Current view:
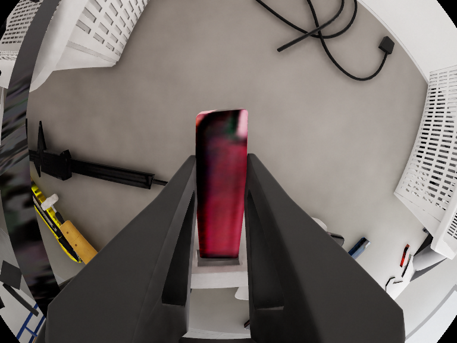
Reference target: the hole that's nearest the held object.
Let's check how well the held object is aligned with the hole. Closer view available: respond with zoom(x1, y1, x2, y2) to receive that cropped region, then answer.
zoom(120, 100, 340, 320)
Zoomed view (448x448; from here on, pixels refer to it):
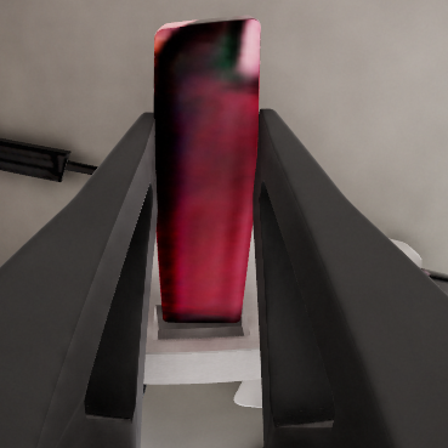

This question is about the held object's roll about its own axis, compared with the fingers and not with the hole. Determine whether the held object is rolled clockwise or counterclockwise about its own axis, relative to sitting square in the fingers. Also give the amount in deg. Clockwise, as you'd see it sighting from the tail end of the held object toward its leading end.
0 degrees

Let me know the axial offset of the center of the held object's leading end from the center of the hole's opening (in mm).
3.3 mm

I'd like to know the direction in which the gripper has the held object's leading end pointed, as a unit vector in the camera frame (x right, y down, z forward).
[-0.03, 0.92, 0.40]

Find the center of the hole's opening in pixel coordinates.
(200,320)

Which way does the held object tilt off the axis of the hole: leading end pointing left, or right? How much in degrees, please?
Left, 1 degree

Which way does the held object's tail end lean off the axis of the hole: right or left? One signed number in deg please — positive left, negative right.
-1

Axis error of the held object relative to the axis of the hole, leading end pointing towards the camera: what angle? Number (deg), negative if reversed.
-6

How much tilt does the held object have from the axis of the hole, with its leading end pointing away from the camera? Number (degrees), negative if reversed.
+6

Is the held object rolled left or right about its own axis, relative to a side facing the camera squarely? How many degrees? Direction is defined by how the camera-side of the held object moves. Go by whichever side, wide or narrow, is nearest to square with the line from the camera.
0 degrees

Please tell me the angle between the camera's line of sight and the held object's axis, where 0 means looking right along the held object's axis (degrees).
41 degrees

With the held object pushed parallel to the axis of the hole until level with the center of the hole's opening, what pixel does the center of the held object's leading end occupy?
(201,320)

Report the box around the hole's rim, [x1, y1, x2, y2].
[152, 301, 250, 339]

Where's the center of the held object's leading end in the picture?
(201,312)
